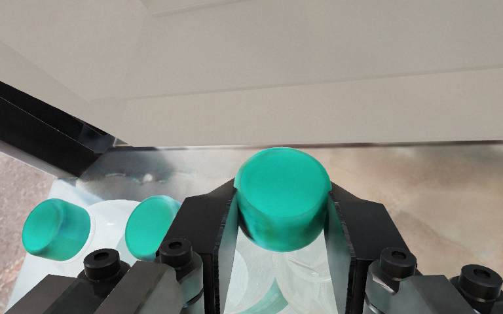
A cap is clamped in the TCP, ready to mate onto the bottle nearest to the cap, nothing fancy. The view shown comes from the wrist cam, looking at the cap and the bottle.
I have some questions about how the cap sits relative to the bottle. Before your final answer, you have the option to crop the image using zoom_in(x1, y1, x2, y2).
zoom_in(220, 150, 370, 300)
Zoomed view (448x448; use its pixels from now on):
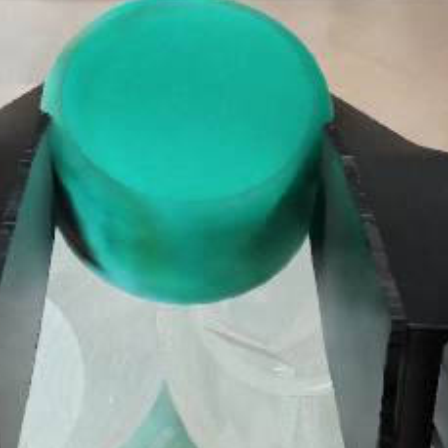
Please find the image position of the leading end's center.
[181, 183]
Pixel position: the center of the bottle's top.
[268, 249]
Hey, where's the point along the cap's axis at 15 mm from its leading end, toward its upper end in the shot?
[185, 108]
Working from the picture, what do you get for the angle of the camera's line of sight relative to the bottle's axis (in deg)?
19°
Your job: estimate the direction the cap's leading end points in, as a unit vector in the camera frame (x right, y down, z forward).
[0.03, 0.64, 0.77]
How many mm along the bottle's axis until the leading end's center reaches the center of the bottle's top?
20.1 mm
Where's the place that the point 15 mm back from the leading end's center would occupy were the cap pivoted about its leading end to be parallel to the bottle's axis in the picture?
[139, 141]
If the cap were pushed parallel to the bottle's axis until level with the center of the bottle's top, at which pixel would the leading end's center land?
[227, 227]
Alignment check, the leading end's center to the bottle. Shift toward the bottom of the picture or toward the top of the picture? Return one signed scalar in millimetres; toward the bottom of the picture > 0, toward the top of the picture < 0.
3.4
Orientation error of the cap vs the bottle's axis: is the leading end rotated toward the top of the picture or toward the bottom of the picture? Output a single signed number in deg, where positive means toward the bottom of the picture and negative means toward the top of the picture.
14
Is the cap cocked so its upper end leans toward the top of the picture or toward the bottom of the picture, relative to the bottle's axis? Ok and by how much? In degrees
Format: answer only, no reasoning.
up, 14°
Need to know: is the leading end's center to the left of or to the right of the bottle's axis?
left
